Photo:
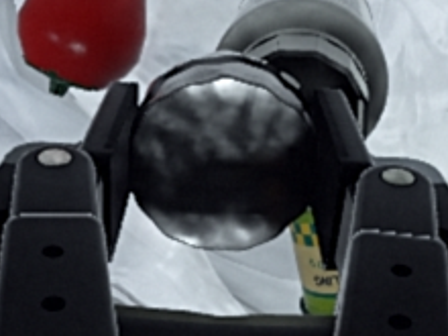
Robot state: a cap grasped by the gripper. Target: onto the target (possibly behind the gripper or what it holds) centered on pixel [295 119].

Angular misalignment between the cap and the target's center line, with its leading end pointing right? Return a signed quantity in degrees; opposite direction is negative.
-7
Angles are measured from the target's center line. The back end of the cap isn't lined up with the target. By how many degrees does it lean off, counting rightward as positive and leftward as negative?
+7°
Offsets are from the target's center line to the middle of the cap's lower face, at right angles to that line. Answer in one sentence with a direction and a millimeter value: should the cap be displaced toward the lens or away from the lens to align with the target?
It should be displaced 4 mm toward the lens.
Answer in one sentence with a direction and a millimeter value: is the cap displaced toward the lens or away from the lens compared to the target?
It is displaced 4 mm away from the lens.
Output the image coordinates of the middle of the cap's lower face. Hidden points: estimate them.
(223, 140)
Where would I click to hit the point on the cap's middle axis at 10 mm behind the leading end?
(222, 159)
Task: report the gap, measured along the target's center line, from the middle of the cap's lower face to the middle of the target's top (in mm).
10 mm
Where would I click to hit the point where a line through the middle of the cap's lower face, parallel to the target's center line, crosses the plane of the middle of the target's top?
(229, 123)
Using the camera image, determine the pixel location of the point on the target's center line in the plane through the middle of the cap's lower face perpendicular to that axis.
(293, 137)
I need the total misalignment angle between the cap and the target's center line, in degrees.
7 degrees
